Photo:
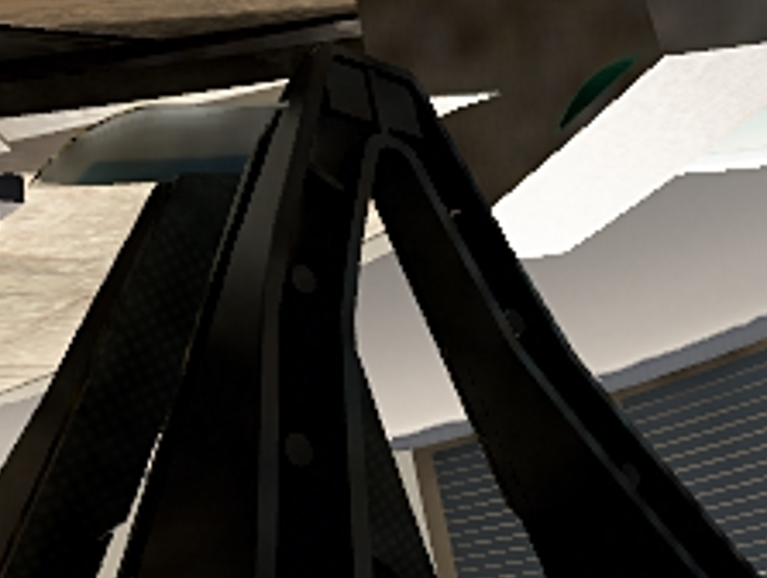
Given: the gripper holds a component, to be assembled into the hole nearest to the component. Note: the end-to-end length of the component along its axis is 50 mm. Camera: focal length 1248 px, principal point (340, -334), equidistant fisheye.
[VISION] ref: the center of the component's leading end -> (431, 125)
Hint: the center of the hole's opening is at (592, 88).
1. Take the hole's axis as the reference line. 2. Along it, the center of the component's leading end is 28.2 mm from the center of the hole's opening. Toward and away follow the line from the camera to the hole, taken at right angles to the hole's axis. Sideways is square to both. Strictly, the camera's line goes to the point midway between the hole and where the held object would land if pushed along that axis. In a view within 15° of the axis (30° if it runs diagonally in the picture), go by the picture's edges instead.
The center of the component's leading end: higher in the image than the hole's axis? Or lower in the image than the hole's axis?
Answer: Lower
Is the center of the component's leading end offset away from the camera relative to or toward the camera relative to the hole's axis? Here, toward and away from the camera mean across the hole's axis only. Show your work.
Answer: Leading end at (431, 125), hole at (592, 88)
Gap along the axis ≈ 28.2 mm
Pushed straight in, it lands at (630, 102)
Its miss has a component of 35.7 px toward the camera
Scale that way ≈ 3.74 px/mm
Offset = 35.7 / 3.74 = 9.5 mm
So: Toward
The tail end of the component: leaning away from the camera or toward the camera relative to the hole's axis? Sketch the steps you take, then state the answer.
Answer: If it were straight, the component would be seen about 68° from end-on
It's seen about 41° from end-on
Its tail end leans 68 - 41 = 27° toward the camera, so its leading end points away from the camera
So: Toward
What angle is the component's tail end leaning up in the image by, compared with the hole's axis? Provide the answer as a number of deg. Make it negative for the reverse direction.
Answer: +1
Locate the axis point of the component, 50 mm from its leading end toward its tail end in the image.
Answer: (81, 142)
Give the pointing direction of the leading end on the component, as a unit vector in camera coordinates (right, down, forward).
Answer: [0.71, 0.21, 0.67]
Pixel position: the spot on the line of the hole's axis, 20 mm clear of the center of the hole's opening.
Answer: (460, 102)
